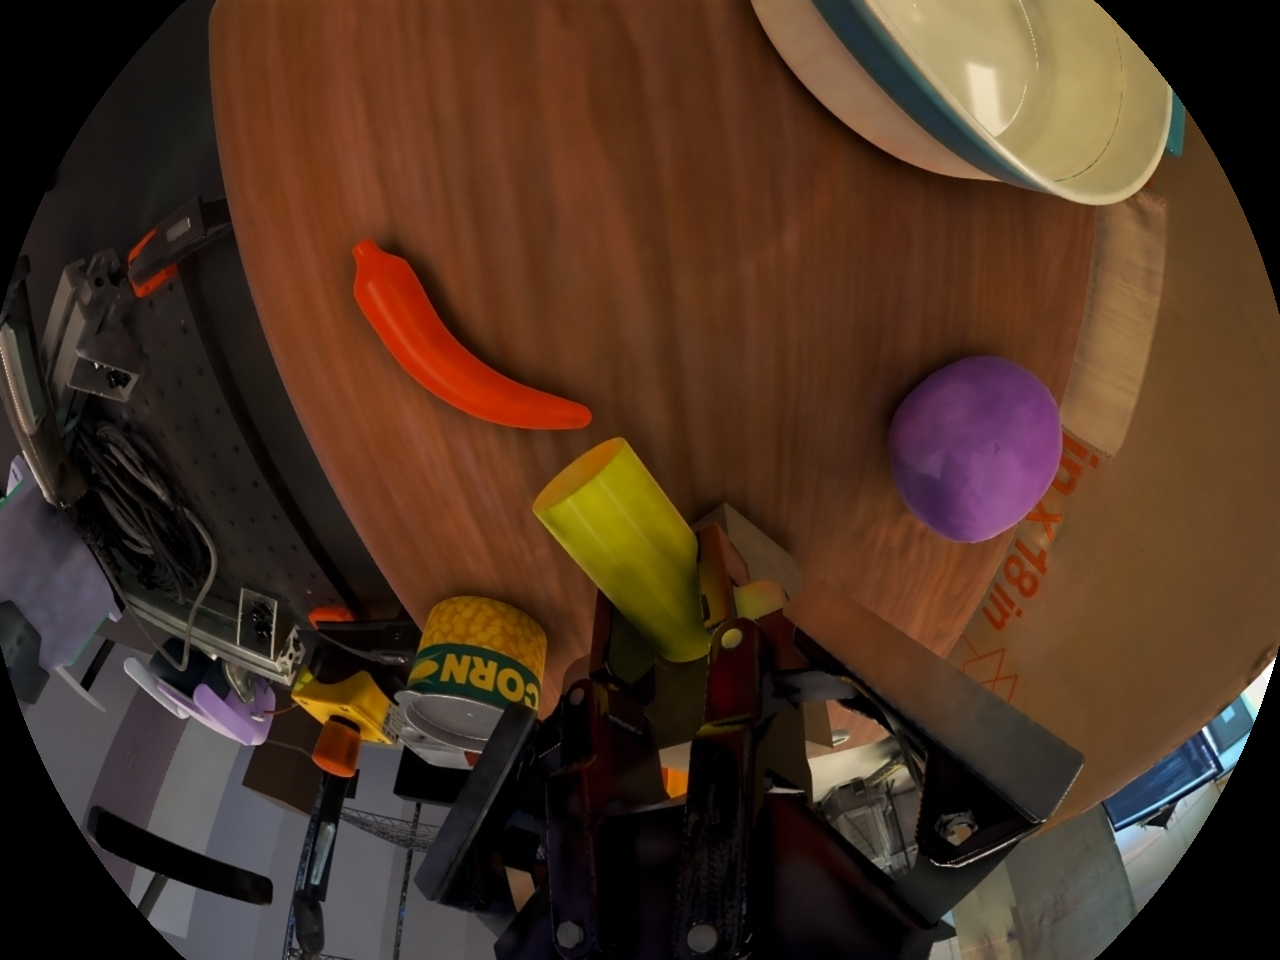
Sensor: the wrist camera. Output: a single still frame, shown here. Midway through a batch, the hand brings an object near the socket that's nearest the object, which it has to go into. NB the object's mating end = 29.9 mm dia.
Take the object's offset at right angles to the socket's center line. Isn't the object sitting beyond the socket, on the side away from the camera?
No
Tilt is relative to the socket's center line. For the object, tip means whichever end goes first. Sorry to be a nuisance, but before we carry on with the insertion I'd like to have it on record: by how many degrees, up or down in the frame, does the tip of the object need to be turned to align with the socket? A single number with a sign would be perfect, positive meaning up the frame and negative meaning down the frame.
+17°
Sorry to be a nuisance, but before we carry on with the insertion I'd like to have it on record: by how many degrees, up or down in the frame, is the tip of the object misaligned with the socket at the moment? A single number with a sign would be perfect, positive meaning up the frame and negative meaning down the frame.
-17°
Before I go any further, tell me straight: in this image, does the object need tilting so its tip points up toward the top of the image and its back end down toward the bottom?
Yes
